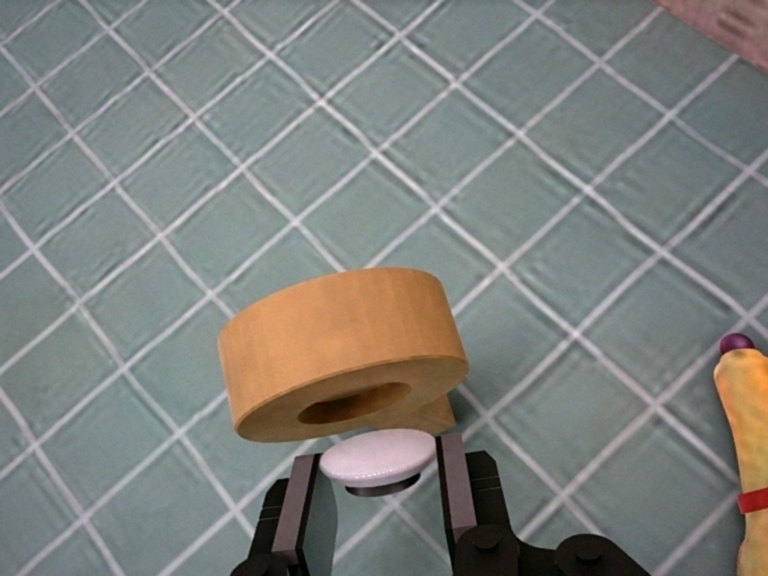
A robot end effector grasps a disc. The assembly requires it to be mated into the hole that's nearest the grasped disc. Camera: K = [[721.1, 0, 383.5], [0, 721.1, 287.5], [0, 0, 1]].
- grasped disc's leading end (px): [375, 439]
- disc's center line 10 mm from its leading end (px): [382, 477]
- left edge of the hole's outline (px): [297, 420]
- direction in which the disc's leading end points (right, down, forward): [-0.17, -0.98, -0.13]
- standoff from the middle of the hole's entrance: 12 mm
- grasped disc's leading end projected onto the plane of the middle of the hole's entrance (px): [362, 391]
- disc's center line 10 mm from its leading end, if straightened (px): [386, 478]
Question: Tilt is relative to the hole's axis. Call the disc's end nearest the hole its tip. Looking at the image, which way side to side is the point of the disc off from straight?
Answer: Right
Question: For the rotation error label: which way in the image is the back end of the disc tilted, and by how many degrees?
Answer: Left, 5°
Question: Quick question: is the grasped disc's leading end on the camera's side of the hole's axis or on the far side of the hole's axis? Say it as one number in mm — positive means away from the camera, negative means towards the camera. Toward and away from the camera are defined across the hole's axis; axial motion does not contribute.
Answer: -11
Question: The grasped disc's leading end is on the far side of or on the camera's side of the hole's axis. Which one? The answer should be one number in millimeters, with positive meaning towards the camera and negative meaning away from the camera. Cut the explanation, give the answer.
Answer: 11
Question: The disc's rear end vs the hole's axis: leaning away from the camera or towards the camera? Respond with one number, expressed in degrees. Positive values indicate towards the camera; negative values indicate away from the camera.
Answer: -30
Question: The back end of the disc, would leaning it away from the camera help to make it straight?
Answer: No
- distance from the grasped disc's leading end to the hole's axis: 11 mm
